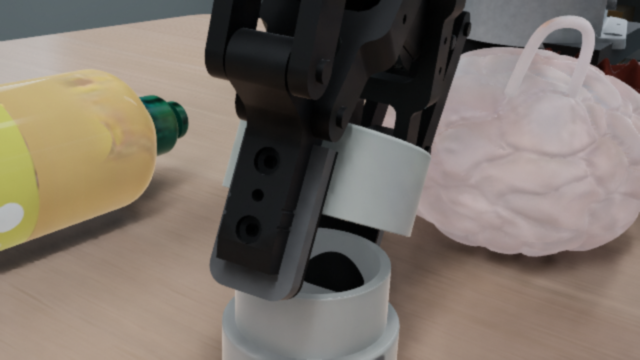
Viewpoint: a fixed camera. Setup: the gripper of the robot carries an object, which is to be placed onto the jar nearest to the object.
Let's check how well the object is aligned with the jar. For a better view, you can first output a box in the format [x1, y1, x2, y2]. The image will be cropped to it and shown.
[130, 20, 470, 360]
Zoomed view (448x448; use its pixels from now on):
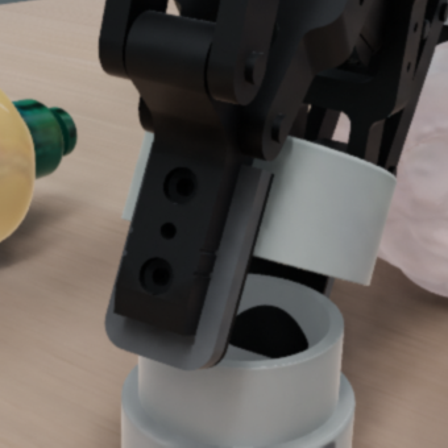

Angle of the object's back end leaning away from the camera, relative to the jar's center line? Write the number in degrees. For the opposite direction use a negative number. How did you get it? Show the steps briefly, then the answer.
If it were straight, the object would be seen about 67° from end-on
It's seen about 89° from end-on
Its back end leans 89 - 67 = 22° further from the camera, so its bottom points nearer to the camera
So: 22
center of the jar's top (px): [241, 315]
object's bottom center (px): [245, 252]
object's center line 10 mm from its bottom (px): [257, 206]
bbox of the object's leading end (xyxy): [121, 218, 369, 286]
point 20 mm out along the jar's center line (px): [244, 228]
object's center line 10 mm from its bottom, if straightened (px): [246, 207]
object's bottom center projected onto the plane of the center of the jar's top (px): [242, 315]
